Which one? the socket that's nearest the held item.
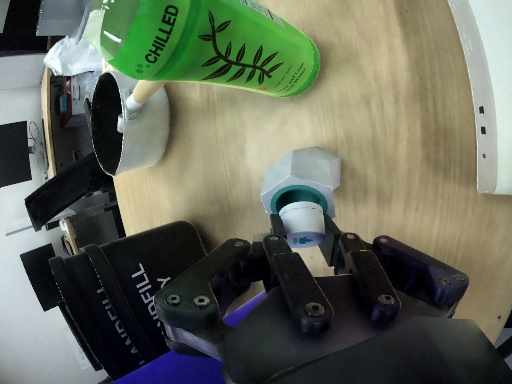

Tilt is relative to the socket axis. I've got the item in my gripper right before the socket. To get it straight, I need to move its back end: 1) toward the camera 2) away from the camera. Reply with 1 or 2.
1

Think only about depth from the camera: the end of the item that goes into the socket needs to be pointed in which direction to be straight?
Away from the camera

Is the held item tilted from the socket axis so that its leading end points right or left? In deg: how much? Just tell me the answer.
Left, 7°
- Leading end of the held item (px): (300, 212)
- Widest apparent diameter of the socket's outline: 47 px
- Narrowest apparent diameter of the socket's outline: 34 px
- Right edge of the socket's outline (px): (322, 208)
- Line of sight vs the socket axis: 44°
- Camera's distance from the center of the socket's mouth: 17.2 cm
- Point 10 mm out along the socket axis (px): (298, 217)
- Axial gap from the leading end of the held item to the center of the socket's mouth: 8 mm
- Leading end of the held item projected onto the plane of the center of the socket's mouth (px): (301, 204)
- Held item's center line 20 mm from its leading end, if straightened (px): (299, 235)
